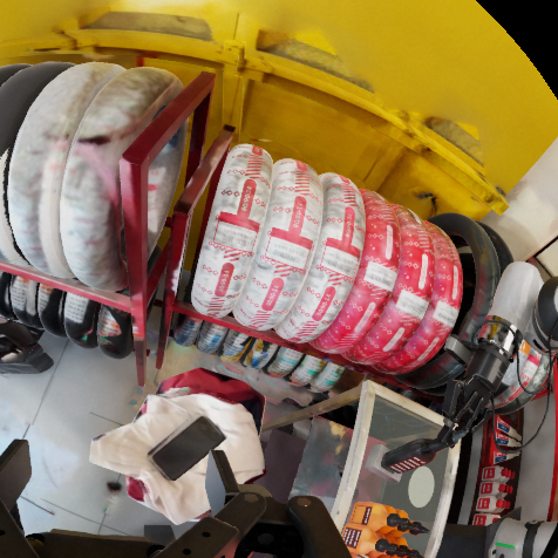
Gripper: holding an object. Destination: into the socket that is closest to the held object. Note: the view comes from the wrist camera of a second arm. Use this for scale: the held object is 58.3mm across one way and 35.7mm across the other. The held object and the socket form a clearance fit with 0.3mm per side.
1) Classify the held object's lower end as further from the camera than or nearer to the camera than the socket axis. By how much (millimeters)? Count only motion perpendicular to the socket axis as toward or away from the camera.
Unclear from this view: probably between 3.0 mm nearer and 12.0 mm further. I'd look again from closer, or from another side.
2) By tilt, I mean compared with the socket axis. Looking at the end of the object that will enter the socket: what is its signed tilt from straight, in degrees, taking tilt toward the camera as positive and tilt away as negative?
6°
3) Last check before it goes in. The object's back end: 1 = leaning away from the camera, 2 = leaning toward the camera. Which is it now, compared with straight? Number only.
1
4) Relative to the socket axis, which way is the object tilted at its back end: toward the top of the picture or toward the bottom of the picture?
up
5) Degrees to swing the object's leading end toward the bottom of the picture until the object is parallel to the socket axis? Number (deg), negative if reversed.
-11
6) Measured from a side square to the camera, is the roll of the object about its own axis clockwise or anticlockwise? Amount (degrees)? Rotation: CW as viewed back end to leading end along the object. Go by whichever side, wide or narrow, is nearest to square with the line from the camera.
clockwise, 35 degrees
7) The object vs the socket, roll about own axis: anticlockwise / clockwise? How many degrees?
anticlockwise, 2 degrees
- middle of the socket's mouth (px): (391, 463)
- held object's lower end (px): (392, 463)
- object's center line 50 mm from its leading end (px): (409, 456)
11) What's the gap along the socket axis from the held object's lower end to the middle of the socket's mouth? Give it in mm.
Hard to tell from this far: roughly 0 to 38 mm. A closer look would help.
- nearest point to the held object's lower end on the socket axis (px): (392, 463)
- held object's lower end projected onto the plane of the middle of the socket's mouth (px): (391, 463)
